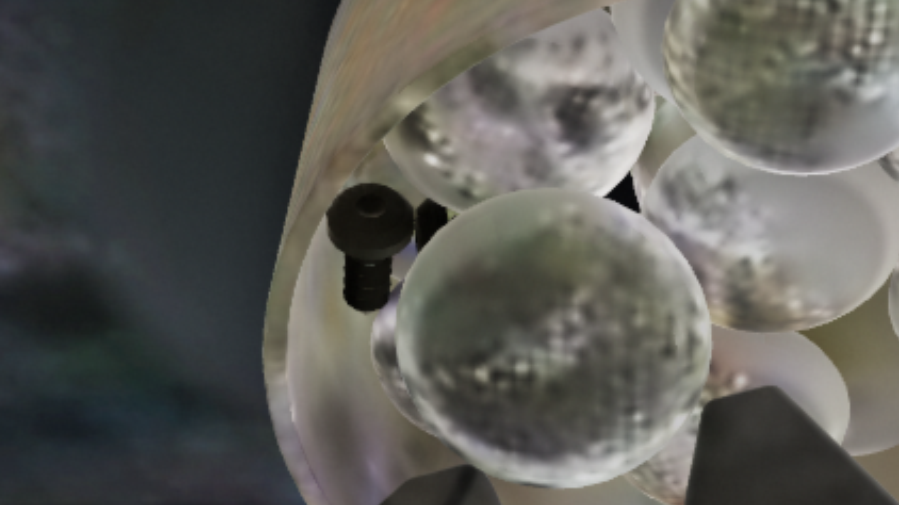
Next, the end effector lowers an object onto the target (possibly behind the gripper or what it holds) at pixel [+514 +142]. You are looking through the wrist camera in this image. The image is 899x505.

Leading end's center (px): x=553, y=334
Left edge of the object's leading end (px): x=397, y=328
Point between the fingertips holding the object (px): x=623, y=479
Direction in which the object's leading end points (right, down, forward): [0.11, -0.33, 0.94]
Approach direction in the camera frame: [0.02, -0.65, 0.76]
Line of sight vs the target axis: 36°
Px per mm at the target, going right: 18.2
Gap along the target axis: 15.3 mm
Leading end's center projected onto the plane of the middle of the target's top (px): x=552, y=150
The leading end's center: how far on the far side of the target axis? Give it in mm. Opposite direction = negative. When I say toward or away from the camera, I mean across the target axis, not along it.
0.6
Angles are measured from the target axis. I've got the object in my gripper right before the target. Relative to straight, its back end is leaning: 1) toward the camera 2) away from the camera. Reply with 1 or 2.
1
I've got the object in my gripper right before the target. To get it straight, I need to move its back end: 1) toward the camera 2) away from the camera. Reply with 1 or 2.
2
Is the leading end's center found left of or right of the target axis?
Right
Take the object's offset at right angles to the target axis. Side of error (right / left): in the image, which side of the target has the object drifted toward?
Right
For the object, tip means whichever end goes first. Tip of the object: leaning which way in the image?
Right
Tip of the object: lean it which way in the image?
Left
